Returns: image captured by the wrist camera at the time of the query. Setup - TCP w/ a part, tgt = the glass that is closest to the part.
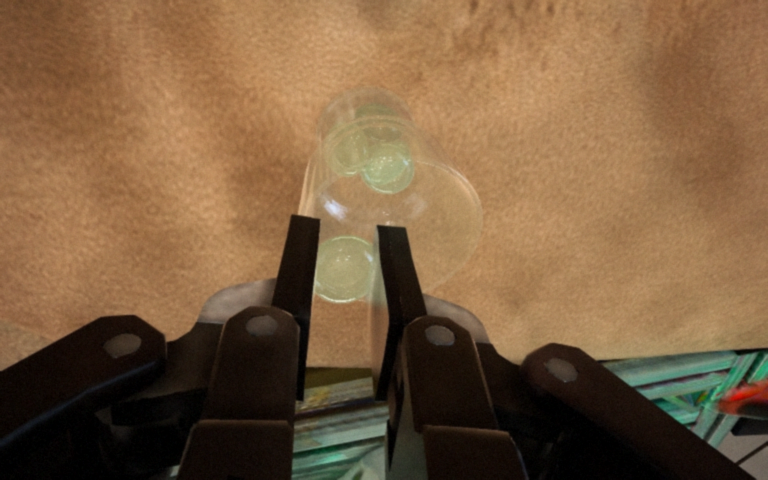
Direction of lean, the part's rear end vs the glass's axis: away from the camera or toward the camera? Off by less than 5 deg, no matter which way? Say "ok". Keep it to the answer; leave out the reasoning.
toward

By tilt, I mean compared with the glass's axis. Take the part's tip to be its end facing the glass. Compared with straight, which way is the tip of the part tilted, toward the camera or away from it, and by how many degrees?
Away from the camera, 11°

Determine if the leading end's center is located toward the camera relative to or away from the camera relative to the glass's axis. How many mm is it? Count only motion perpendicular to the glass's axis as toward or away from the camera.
toward, 5 mm

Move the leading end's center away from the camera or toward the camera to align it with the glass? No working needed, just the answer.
away

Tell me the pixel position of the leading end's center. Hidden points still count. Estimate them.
(343, 262)

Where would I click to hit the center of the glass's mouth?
(390, 237)

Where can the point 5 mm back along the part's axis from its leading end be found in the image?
(344, 273)

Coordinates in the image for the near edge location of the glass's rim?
(380, 163)

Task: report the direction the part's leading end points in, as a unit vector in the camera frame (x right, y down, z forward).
[-0.12, -0.50, 0.86]

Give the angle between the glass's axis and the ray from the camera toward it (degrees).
41 deg

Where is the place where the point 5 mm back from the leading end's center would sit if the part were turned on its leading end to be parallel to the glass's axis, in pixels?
(345, 276)

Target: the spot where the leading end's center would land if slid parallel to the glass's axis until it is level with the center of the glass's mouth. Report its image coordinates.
(339, 232)

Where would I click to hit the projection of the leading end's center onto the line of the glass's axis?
(397, 266)
